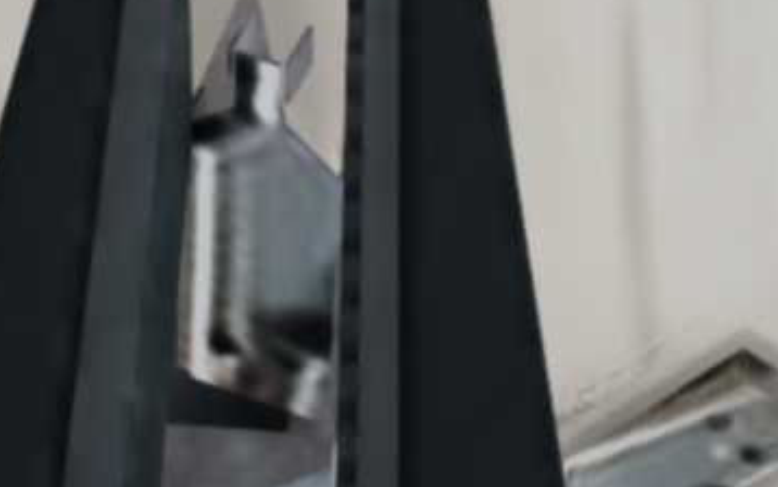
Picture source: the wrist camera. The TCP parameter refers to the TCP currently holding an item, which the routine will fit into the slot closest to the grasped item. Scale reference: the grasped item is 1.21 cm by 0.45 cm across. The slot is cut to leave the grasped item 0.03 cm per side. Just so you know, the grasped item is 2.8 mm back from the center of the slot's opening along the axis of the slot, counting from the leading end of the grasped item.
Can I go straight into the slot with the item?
No. Roll the item 19 degrees counterclockwise, as seen from its back end. Shift the item 4 mm left. Then push it straight in.
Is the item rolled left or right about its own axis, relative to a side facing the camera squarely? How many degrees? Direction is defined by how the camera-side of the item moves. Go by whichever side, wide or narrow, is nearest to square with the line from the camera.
left, 22 degrees
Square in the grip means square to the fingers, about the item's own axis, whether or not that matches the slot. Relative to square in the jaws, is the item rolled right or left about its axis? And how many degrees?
left, 21 degrees
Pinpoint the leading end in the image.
(264, 377)
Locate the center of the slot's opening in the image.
(205, 398)
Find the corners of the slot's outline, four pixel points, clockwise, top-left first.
(125, 365), (292, 377), (288, 432), (118, 420)
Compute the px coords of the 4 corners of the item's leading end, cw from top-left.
(202, 330), (350, 381), (328, 425), (177, 373)
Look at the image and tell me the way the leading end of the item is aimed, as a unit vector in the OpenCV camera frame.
[0.02, 0.73, 0.68]
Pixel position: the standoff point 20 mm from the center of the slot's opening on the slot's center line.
(206, 220)
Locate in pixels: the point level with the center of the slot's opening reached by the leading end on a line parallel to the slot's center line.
(263, 400)
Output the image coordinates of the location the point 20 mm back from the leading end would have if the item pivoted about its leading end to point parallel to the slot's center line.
(269, 195)
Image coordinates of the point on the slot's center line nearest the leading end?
(205, 375)
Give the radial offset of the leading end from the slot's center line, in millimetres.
4 mm
